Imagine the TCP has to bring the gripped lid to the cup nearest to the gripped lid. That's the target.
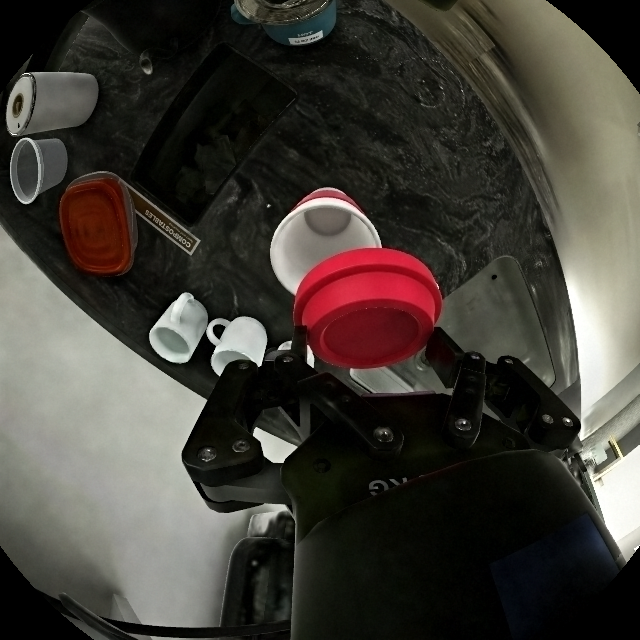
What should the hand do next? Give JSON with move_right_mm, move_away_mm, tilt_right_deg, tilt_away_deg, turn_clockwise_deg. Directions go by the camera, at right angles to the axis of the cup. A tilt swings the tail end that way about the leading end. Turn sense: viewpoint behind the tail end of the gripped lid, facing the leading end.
{"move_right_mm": -26.3, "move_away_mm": -14.9, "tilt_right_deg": 0, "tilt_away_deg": -17, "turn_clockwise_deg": 0}
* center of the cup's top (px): (326, 258)
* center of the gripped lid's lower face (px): (366, 303)
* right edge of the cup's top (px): (382, 253)
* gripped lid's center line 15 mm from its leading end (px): (369, 321)
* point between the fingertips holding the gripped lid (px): (367, 333)
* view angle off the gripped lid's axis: 50.3 degrees
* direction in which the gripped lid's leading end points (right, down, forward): [0.00, -0.80, 0.60]
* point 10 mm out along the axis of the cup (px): (325, 263)
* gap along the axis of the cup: 47 mm
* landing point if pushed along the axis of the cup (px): (360, 271)
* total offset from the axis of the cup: 30 mm
